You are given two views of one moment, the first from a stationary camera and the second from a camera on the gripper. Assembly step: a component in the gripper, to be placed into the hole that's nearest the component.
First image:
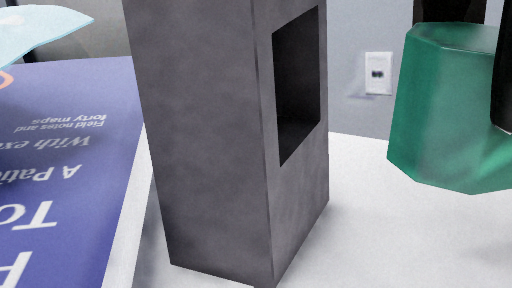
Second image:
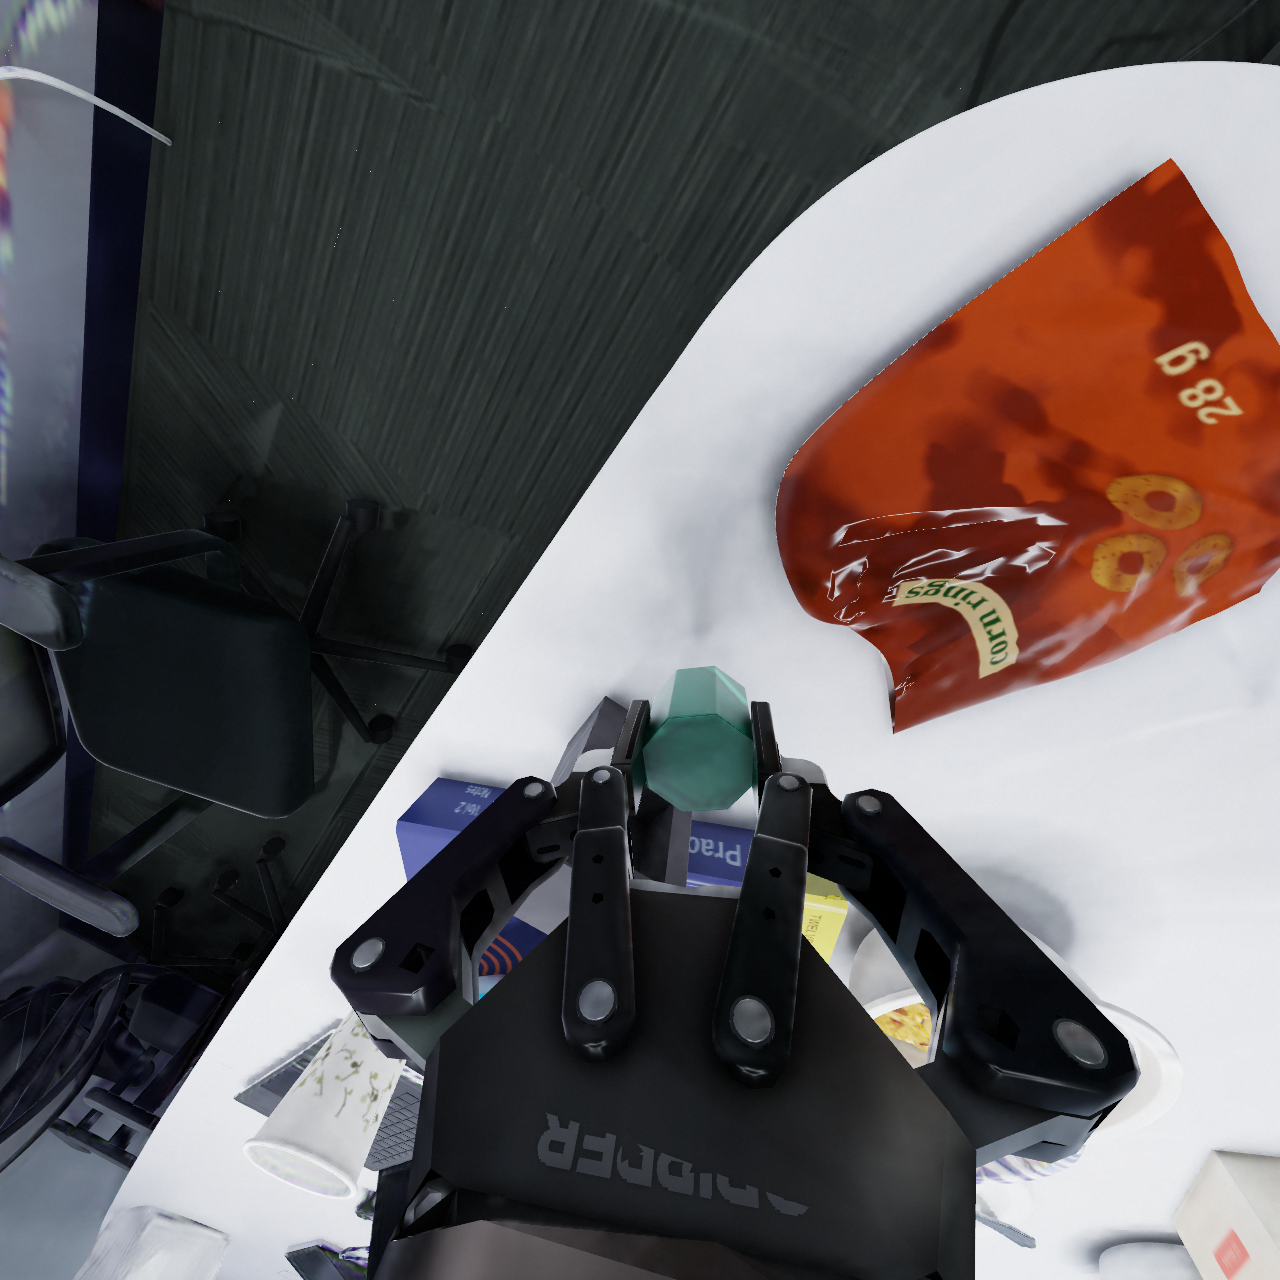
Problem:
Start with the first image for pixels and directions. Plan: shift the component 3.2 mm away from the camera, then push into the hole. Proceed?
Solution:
No. That move goes the wrong way. Swing the component's tail end 5° up in the image, pivoting on its leading end. Roll it 3° counterclockwise, as seen from its tail end. Shift the component 3.2 mm towards the camera. Then guide it straight in.
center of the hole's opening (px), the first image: [299, 83]
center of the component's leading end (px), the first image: [400, 92]
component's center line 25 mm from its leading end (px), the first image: [486, 107]
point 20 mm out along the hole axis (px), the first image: [359, 87]
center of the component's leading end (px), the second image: [670, 765]
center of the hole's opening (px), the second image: [631, 816]
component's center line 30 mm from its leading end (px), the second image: [719, 713]
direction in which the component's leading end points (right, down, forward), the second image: [-0.57, 0.73, 0.36]
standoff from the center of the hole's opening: 32.2 mm
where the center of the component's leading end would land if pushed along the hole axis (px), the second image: [625, 810]
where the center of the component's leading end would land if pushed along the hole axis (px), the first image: [302, 84]

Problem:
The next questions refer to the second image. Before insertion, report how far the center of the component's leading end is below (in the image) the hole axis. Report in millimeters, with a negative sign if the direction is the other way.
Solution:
-3.2
